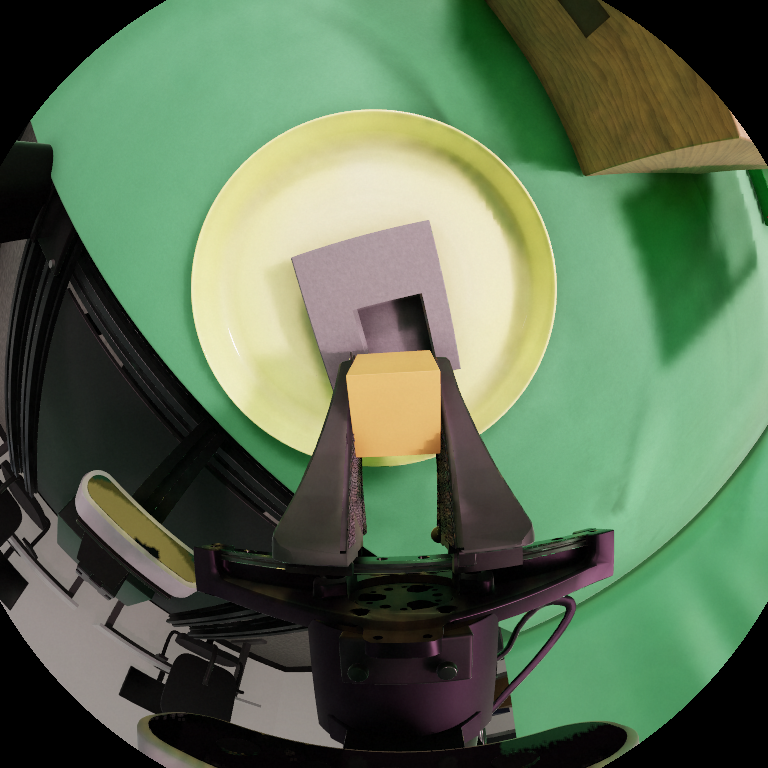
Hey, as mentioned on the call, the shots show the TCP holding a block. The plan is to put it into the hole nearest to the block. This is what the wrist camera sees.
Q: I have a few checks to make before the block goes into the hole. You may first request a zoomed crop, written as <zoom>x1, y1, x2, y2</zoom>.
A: <zoom>230, 200, 510, 480</zoom>
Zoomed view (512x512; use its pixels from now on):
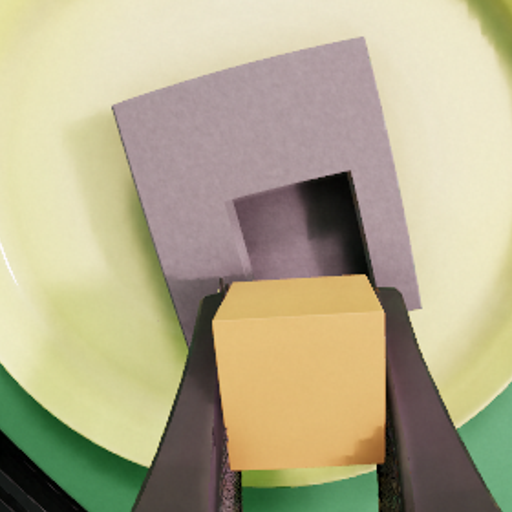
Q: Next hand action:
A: Tilt the block's back end 4° away from the viewer, pivoting on its leading end. Roll it 10° anticlockwise, as seen from its back end. Move the block 1.3 mm to the right and 18.7 mm toward the viewer. Then push it straight in.
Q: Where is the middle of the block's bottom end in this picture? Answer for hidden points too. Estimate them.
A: [303, 342]
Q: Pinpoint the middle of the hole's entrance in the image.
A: [302, 247]
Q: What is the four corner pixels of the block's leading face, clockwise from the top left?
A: [232, 282], [365, 274], [368, 398], [245, 404]
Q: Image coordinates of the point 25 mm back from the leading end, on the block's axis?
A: [302, 386]
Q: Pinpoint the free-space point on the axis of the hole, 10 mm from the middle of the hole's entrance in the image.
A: [303, 258]
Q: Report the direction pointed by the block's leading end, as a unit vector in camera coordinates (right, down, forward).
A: [0.04, -0.32, 0.95]
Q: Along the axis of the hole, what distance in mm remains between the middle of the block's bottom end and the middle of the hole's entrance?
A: Hard to tell from nearly end-on: roughly 7 to 21 mm. A side view would help.
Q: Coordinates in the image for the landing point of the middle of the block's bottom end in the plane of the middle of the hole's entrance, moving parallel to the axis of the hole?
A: [302, 320]
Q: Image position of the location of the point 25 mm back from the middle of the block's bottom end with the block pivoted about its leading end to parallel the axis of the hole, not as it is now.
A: [305, 395]
